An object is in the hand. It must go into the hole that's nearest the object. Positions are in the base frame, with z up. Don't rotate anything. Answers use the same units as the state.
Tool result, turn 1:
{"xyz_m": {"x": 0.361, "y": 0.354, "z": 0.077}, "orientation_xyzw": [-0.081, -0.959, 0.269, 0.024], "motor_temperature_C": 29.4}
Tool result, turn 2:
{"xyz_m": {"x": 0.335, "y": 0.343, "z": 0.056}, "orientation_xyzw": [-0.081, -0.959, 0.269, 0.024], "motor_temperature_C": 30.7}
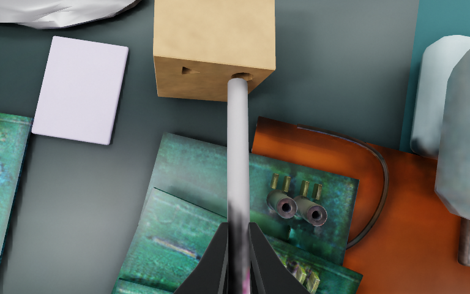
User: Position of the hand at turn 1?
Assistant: {"x": 0.361, "y": 0.354, "z": 0.077}
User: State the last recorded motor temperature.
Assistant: 30.7 C
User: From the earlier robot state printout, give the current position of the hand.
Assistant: {"x": 0.335, "y": 0.343, "z": 0.056}
